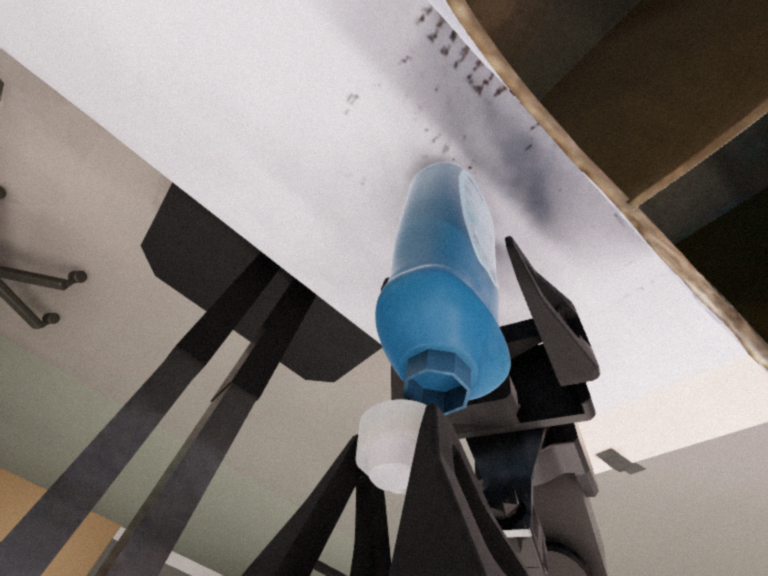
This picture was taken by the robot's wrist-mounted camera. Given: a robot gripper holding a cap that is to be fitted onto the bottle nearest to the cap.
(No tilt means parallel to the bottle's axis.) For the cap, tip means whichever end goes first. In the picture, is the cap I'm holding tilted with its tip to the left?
Yes

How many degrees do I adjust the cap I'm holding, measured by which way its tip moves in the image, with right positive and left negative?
9.4°

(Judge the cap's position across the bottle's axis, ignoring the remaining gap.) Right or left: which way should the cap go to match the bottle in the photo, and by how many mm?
Right, 12 mm

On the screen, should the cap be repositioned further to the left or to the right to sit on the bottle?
It should be repositioned further to the right.

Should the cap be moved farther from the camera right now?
No

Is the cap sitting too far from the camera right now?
Yes
